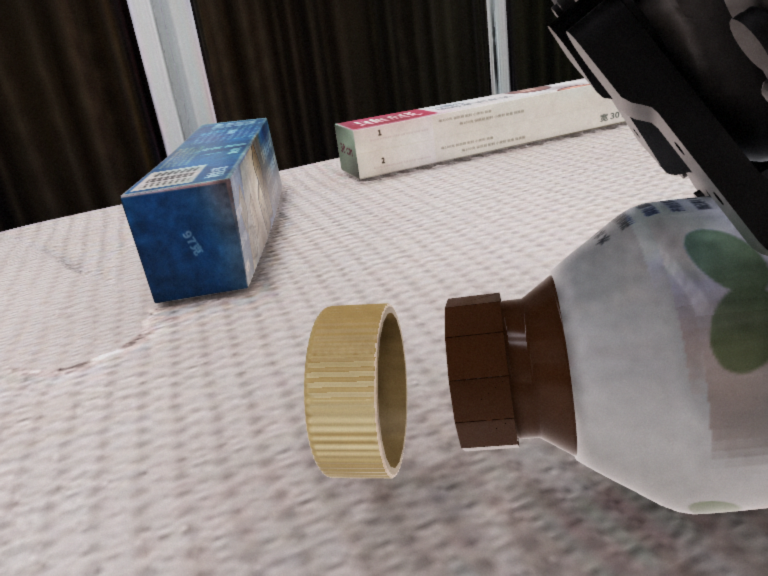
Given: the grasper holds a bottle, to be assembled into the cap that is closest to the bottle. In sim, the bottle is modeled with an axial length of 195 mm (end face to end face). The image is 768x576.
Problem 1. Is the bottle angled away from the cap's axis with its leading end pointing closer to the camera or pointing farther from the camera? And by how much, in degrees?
1° farther
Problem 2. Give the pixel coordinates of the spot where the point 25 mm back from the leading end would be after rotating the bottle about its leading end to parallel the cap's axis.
(577, 371)
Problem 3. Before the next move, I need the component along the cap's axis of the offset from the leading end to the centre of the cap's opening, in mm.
14.3
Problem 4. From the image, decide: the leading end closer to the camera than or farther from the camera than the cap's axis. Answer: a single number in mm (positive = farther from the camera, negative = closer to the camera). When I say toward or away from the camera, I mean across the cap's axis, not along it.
-2.6
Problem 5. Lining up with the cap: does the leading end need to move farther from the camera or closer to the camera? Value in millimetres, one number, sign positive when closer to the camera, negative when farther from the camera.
-2.6
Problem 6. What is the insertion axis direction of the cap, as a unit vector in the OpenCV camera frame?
[-0.98, 0.05, 0.19]
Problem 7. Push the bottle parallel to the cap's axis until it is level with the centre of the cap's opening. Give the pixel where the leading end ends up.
(391, 375)
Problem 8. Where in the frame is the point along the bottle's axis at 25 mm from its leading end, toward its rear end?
(576, 362)
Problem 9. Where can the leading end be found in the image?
(456, 374)
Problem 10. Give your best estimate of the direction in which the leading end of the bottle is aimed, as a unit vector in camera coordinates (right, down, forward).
[-0.97, 0.13, 0.20]
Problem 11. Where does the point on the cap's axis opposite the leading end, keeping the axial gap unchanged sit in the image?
(458, 387)
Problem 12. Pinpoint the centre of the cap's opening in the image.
(393, 389)
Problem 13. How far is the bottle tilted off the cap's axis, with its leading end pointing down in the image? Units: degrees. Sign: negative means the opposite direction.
4
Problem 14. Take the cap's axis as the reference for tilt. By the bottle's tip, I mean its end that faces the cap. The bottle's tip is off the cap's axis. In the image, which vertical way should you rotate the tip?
Up
